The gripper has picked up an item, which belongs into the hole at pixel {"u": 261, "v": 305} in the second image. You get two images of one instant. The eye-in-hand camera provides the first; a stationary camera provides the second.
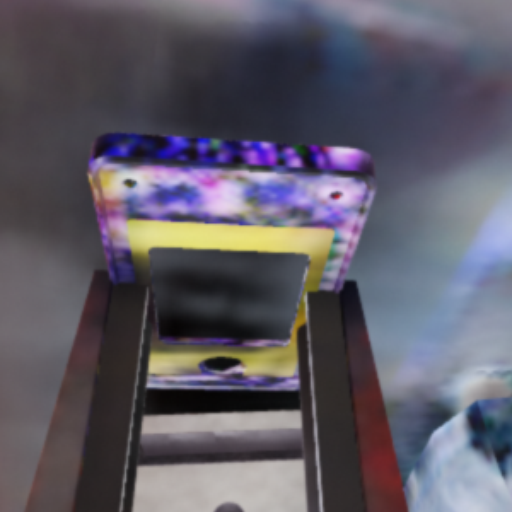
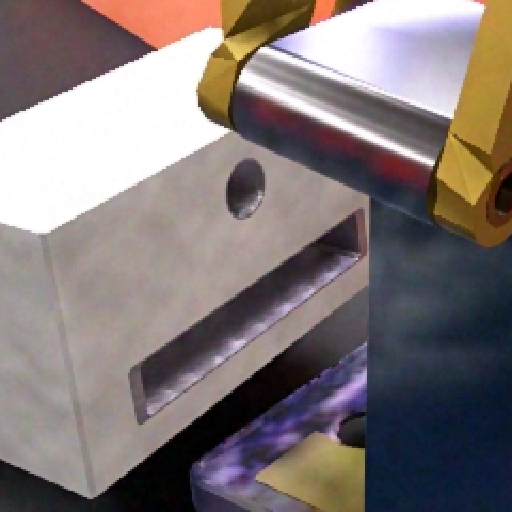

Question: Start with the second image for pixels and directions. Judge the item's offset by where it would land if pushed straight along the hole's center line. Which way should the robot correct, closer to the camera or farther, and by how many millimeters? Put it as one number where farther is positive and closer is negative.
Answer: -14 mm

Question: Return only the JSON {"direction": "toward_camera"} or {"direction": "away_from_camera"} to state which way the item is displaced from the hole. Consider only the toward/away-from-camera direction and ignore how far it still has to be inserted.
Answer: {"direction": "away_from_camera"}

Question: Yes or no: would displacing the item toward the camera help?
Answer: Yes

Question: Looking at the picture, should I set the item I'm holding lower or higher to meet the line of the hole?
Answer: higher

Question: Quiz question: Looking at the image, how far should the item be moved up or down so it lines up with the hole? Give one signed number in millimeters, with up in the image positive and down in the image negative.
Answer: +14 mm

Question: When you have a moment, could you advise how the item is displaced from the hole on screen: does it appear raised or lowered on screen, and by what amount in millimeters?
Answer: Lowered, 14 mm

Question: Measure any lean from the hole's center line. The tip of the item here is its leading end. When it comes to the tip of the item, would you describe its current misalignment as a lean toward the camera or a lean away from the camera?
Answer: Away

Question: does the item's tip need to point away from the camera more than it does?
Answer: no

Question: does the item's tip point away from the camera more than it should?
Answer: yes

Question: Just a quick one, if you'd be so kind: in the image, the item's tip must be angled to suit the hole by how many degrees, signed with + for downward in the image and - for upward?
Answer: +2°

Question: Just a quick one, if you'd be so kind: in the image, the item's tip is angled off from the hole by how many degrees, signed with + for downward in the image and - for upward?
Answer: -2°

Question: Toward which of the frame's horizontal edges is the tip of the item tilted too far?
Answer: Toward the top edge
